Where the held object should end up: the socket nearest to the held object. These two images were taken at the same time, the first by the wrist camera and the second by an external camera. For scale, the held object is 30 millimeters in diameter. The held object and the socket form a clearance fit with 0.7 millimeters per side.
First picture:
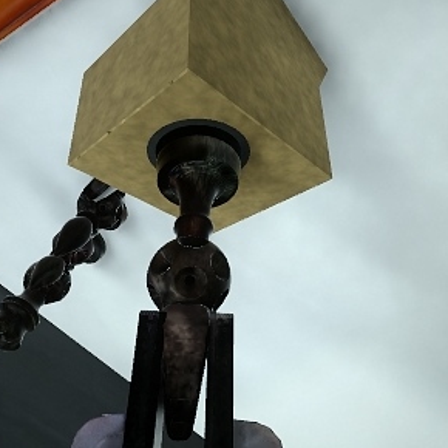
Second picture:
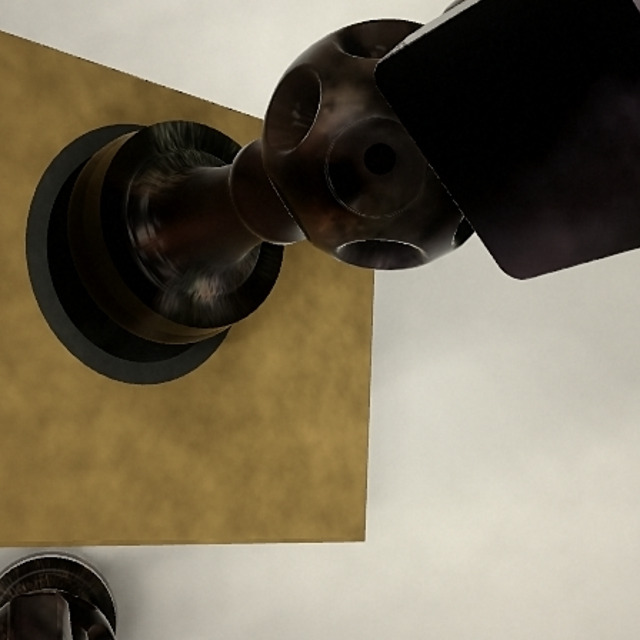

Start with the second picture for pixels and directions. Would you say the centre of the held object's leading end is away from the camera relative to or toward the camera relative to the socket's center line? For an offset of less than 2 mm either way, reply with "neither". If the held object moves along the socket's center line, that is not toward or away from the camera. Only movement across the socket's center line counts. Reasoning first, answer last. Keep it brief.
The second picture: leading end at (164, 238), socket at (144, 253)
The first picture: leading end at (198, 165), socket at (198, 153)
Let g be the gap along the axis, d the offset away from the second picture's camera, and s the offset downward in the second picture
s ≈ -1.4 mm
In the second picture it looks 3.2 mm out along the axis: 0.58 g + 0.82 d + 0.01 s = 3.2
In the first picture it looks 0.1 mm across the axis (right is positive): 0.92 d - 0.4 s = 0.1
Solving: g = 6.2 mm, d = -0.5 mm
So: neither

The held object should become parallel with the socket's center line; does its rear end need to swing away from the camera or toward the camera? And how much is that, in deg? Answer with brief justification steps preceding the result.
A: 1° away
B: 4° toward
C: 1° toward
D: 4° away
Leading end at (164, 238)
30 mm back along its center line: (291, 178)
If it were straight, that would be at (313, 205)
The difference has a component of 14.0 px toward the camera
At about 6.12 px/mm, that's 14.0 / 6.12 = 2.3 mm
Its rear end leans asin(2.3 / 30) = 4° that way, so its leading end points away from the camera
So: D

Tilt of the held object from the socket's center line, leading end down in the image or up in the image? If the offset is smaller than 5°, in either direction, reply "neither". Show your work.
Leading end at (164, 238)
30 mm back along its center line: (291, 178)
If it were straight, that would be at (313, 205)
The difference has a component of 30.8 px up in the image
At about 8.61 px/mm, that's 30.8 / 8.61 = 3.6 mm
Its rear end leans asin(3.6 / 30) = 7° that way, so its leading end points down in the image
So: Down
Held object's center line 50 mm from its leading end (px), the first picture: (192, 287)
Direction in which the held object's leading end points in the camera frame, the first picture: [0.03, -0.80, 0.59]
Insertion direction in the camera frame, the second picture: [-0.66, 0.09, 0.75]
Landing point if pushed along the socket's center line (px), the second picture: (139, 244)
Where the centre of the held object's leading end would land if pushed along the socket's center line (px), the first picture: (198, 151)
